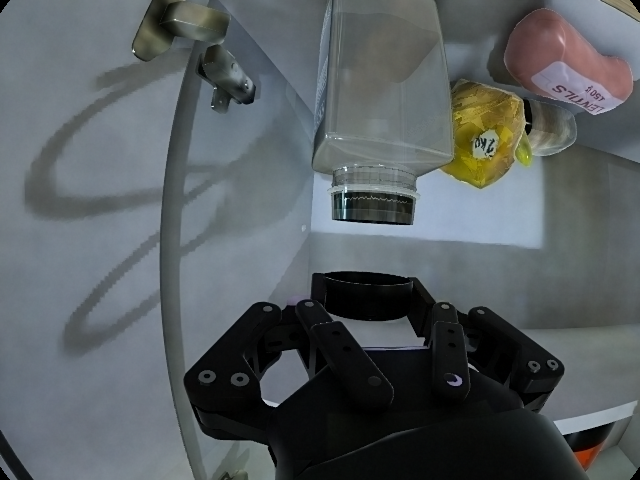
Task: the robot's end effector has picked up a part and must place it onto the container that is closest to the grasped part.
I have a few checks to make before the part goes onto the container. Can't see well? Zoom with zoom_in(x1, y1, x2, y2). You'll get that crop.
zoom_in(300, 210, 440, 350)
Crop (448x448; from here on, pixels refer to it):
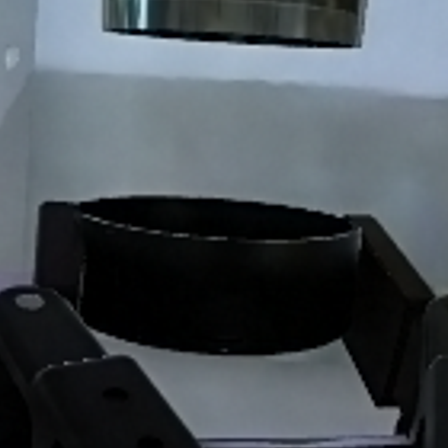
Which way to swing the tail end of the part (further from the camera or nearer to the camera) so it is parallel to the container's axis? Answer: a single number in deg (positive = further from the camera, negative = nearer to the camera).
+1.4
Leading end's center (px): (216, 215)
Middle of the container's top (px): (231, 39)
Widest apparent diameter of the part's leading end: 290 px
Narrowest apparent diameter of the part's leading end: 42 px
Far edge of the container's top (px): (231, 43)
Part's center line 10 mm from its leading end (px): (212, 267)
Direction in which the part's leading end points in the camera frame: [0.06, -1.00, -0.01]
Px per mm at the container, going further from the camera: 0.2
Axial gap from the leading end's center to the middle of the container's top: 33.0 mm
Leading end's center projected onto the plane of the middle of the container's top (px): (229, 38)
